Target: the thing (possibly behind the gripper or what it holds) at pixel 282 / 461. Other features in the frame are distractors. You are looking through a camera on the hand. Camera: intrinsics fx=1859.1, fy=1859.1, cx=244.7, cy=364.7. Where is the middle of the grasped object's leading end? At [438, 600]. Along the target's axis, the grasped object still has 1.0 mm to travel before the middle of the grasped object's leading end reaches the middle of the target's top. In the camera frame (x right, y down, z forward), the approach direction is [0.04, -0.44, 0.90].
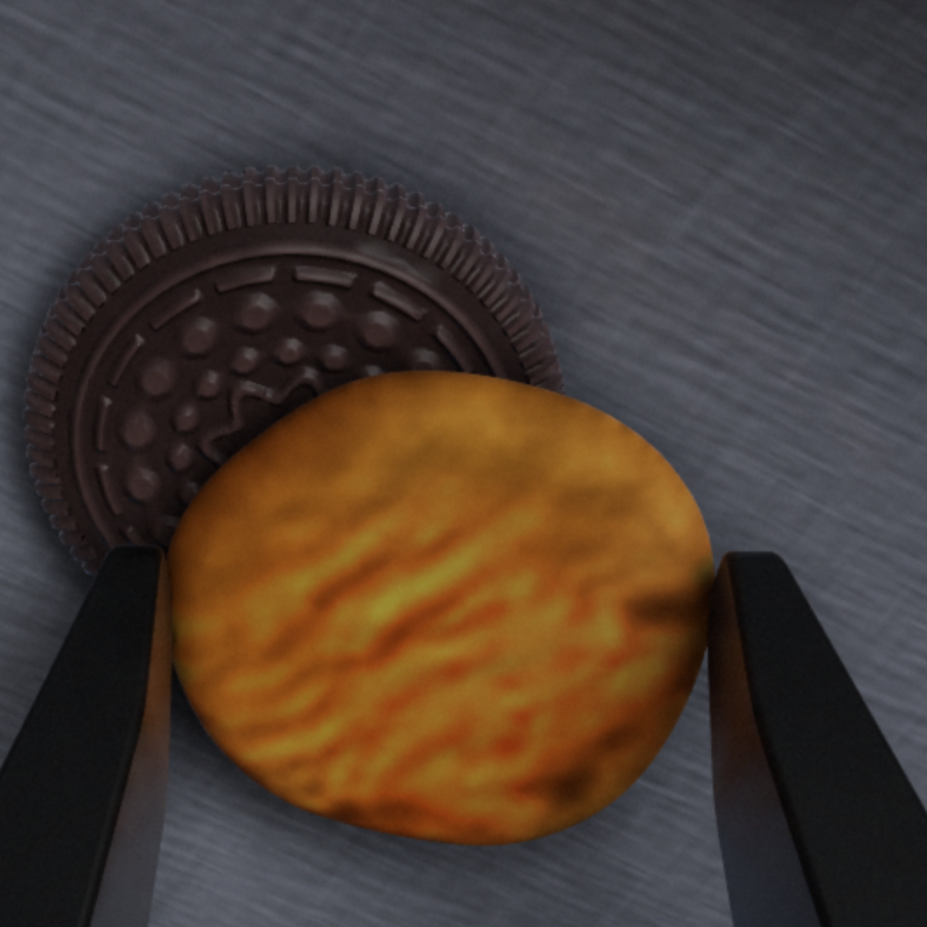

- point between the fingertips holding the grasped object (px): [416, 575]
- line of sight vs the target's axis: 29°
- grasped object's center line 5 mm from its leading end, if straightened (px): [441, 635]
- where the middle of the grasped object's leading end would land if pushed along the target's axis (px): [437, 593]
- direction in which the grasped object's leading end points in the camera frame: [0.06, -0.44, 0.90]
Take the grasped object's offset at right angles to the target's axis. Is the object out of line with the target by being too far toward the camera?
No
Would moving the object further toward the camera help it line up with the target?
Yes
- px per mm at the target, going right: 12.6
